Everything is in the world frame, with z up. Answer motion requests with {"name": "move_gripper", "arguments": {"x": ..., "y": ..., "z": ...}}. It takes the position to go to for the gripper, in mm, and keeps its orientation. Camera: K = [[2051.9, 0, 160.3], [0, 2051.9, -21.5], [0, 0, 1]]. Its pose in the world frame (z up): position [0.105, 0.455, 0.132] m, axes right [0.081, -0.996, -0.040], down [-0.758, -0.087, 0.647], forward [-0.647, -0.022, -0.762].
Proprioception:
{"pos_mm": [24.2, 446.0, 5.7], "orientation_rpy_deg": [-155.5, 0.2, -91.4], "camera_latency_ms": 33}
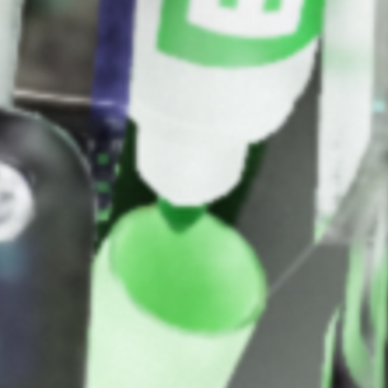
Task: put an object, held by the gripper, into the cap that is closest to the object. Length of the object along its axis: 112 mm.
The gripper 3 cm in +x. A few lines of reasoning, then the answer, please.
Now at [24.2, 446.0, 5.7]
Move by [30.0, 0.0, 0.0]
x: 24.2 + 30.0 = 54.2
y: 446.0 + 0.0 = 446.0
z: 5.7 + 0.0 = 5.7
=> {"name": "move_gripper", "arguments": {"x": 54.2, "y": 446.0, "z": 5.7}}

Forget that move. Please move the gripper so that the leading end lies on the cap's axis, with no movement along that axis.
{"name": "move_gripper", "arguments": {"x": 23.7, "y": 444.1, "z": 7.5}}
